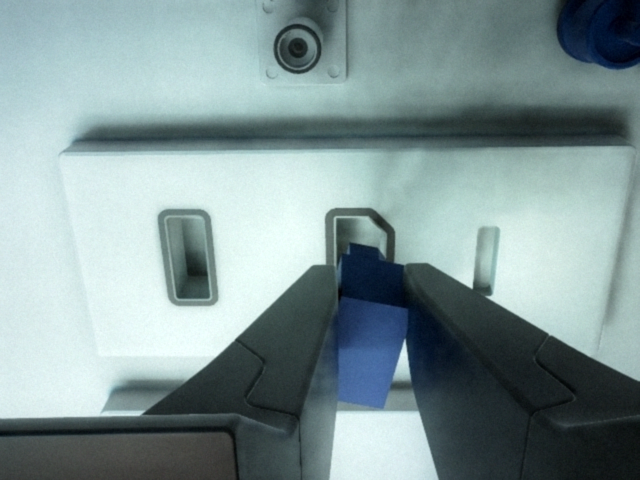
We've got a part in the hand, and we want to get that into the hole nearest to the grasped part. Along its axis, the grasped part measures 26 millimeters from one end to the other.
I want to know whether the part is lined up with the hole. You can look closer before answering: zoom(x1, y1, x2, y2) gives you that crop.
zoom(250, 180, 450, 380)
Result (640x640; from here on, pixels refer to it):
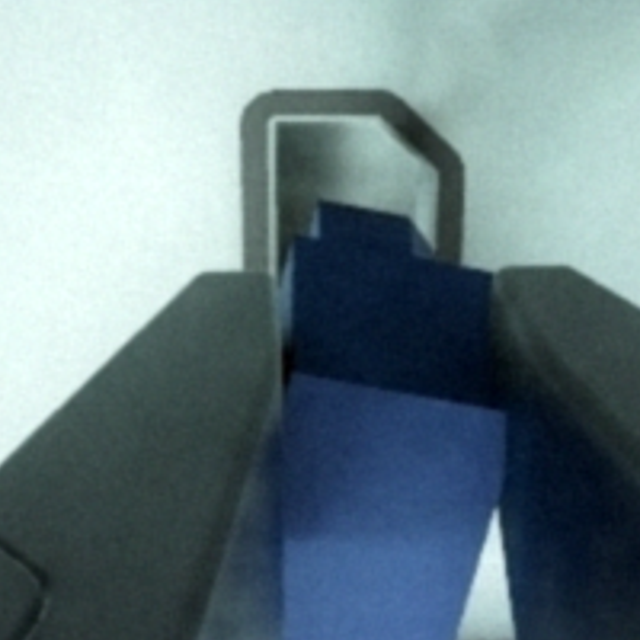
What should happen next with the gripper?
Move the part 2.6 mm nearer to the camera. Then guide it straight in.
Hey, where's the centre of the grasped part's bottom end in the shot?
[351, 323]
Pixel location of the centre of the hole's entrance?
[351, 250]
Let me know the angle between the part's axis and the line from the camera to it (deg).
29°
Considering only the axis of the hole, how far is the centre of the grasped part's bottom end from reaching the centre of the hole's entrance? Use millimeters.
5.5 mm
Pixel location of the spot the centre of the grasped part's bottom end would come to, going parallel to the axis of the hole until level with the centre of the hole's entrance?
[348, 285]
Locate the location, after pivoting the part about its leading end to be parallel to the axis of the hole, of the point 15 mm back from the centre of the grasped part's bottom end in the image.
[359, 443]
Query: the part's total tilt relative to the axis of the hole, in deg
1°
